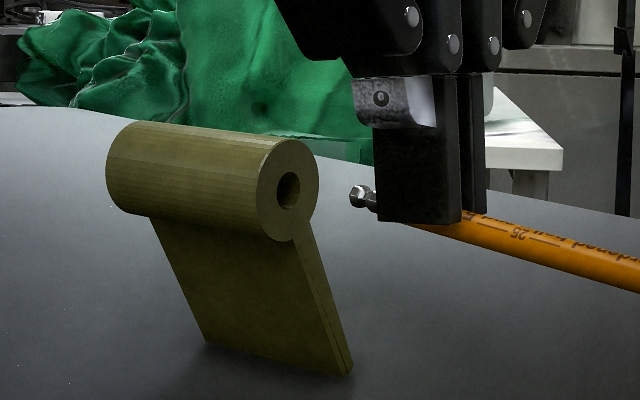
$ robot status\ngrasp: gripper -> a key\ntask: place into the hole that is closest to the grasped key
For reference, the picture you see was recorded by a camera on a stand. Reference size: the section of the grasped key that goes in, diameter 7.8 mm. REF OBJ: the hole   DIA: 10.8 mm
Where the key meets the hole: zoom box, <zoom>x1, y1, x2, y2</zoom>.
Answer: <zoom>230, 120, 420, 310</zoom>
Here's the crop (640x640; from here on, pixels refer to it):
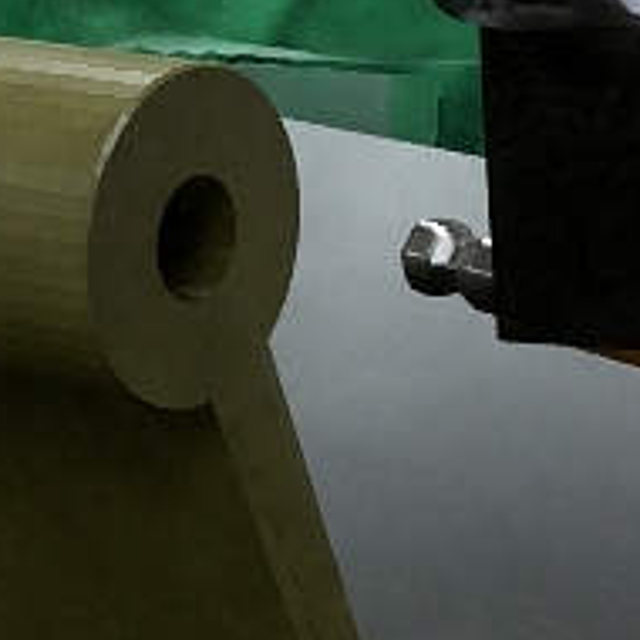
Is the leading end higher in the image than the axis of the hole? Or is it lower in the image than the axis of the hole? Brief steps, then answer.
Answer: Leading end at (417, 251), hole at (197, 238)
Gap along the axis ≈ 23.9 mm
Pushed straight in, it lands at (179, 214)
Its miss has a component of 20.5 px up in the image
Scale that way ≈ 12.09 px/mm
Offset = 20.5 / 12.09 = 1.7 mm
Final answer: Higher
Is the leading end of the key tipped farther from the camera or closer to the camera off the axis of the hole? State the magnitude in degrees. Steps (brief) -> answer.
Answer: If it were straight, the key would be seen about 56° from end-on
It's seen about 57° from end-on
Its tail end leans 57 - 56 = 1° farther from the camera, so its leading end points closer to the camera
Final answer: Closer, 1°
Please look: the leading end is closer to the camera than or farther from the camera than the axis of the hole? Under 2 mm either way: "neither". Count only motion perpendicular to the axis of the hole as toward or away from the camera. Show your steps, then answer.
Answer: Leading end at (417, 251), hole at (197, 238)
Gap along the axis ≈ 23.9 mm
Pushed straight in, it lands at (179, 214)
Its miss has a component of 21.1 px closer to the camera
Scale that way ≈ 7.33 px/mm
Offset = 21.1 / 7.33 = 2.9 mm
Final answer: Closer
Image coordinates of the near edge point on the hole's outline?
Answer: (157, 232)
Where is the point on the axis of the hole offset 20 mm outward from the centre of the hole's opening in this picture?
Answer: (394, 269)
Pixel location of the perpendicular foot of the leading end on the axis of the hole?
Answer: (434, 275)
